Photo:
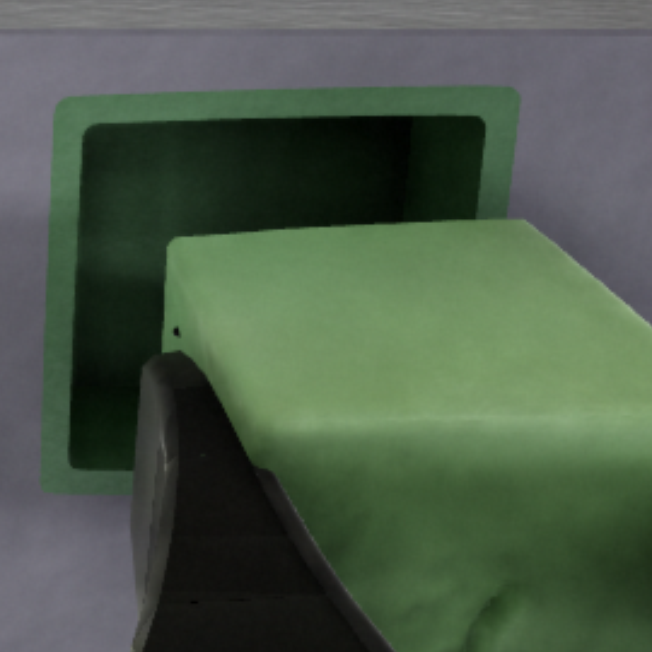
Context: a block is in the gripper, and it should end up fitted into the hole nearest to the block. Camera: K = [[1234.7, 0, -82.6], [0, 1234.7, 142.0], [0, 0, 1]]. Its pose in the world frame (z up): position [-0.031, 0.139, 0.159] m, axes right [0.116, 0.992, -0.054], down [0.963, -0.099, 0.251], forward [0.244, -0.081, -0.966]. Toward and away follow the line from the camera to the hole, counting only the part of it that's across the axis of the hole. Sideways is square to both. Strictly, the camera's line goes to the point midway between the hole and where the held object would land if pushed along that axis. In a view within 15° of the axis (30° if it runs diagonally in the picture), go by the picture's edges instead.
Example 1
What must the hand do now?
Tilt the block's back end 3.7° towards the camera, pivoting on its leading end. Shift the block 8 mm towards the camera. Then push it straight in.

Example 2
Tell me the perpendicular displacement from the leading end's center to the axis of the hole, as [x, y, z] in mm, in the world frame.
[-7.1, -4.9, 0.0]

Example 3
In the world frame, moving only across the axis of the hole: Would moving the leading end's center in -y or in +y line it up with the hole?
-y

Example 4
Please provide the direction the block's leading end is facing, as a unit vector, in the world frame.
[-0.05, -0.05, -1.00]

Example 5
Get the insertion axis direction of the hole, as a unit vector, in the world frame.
[0.00, 0.00, -1.00]

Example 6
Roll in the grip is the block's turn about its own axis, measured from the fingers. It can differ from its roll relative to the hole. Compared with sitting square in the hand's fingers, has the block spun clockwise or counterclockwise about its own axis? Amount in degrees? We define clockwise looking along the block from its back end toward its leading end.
counterclockwise, 0.1°

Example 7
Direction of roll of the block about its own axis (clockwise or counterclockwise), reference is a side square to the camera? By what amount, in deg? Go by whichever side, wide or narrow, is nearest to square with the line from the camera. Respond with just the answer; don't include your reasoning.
clockwise, 34.4°

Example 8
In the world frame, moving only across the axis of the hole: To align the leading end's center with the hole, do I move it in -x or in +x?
-x
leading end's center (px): (334, 385)
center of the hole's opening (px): (267, 300)
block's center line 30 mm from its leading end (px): (461, 571)
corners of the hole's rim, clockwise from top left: (77, 113), (487, 115), (447, 477), (68, 469)
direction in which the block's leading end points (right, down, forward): [0.00, -0.29, 0.96]
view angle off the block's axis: 33.1°
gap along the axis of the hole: 6 mm
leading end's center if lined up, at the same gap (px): (281, 324)
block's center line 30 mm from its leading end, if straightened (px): (440, 558)
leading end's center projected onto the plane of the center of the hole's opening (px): (317, 359)
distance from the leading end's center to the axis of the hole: 9 mm
